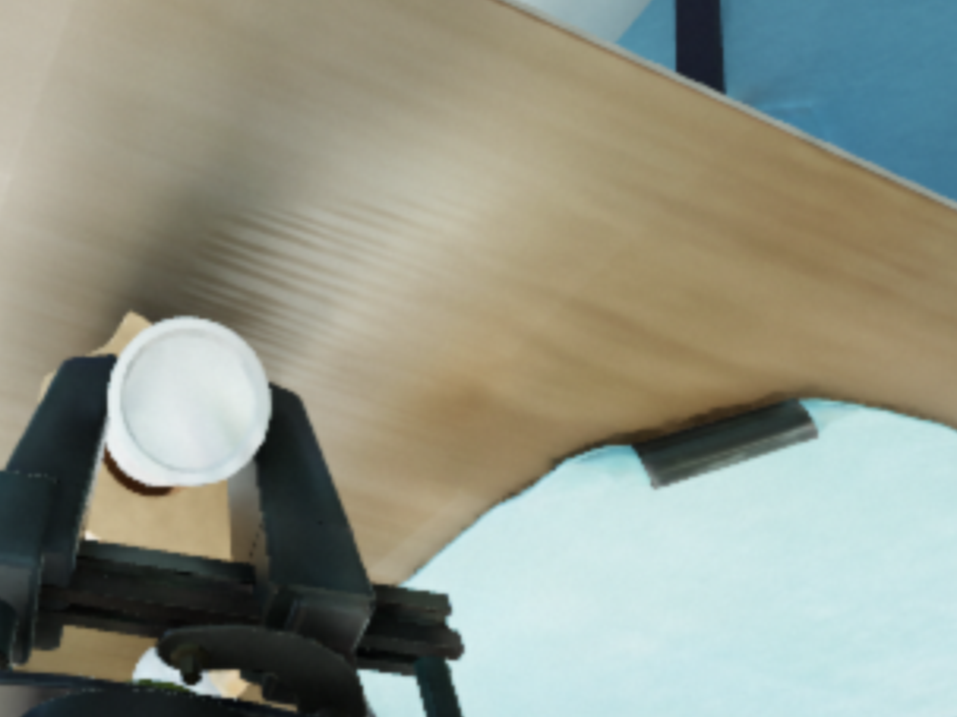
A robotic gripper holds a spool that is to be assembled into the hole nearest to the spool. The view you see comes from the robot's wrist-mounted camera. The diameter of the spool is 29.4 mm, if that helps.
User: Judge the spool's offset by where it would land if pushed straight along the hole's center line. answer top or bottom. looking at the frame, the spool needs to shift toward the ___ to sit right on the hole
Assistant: bottom
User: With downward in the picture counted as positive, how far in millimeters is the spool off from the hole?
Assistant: -1.8 mm
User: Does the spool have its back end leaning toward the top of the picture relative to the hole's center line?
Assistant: no
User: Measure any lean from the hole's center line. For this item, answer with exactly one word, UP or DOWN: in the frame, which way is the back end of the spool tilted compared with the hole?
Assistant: DOWN
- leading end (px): (163, 422)
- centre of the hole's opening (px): (155, 432)
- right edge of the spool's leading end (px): (221, 423)
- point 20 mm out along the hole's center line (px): (170, 421)
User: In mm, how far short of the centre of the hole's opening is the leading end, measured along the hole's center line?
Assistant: Unclear from nearly end-on: probably 0 to 17 mm. A side view would help.
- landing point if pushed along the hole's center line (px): (159, 425)
